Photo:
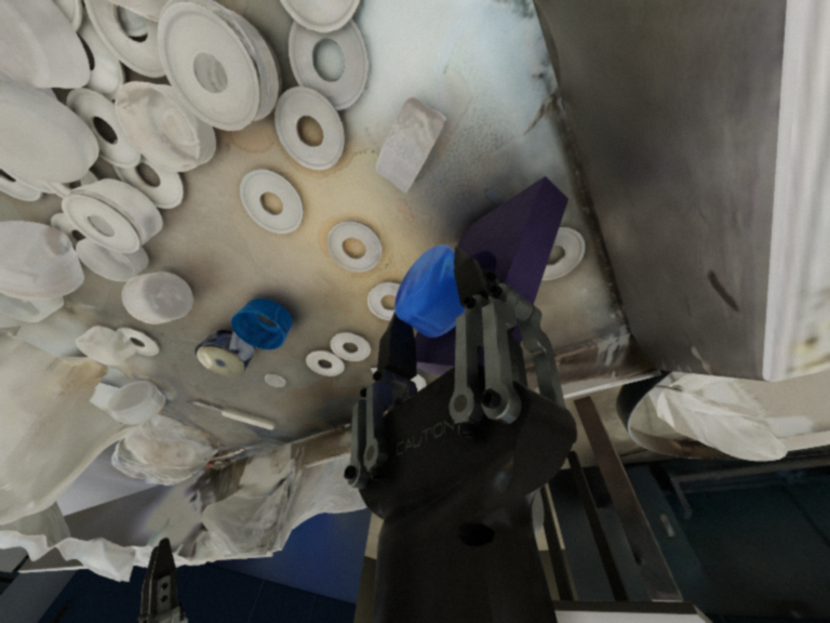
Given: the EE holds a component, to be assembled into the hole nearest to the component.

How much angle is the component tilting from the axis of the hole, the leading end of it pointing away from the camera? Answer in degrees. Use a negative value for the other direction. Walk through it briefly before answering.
If it were straight, the component would be seen about 68° from end-on
It's seen about 60° from end-on
Its back end leans 68 - 60 = 8° nearer to the camera, so its leading end points further from the camera
Answer: 8
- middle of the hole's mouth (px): (462,288)
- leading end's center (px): (446,298)
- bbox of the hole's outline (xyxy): [435, 250, 496, 326]
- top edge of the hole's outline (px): (489,250)
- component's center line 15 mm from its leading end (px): (430,287)
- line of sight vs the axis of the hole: 66°
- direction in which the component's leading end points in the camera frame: [0.77, 0.47, 0.44]
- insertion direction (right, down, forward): [0.81, 0.50, 0.31]
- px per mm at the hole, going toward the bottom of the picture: 1.5
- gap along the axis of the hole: 5.5 mm
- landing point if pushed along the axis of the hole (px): (453,302)
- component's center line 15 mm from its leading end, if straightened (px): (429,287)
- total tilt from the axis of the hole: 8°
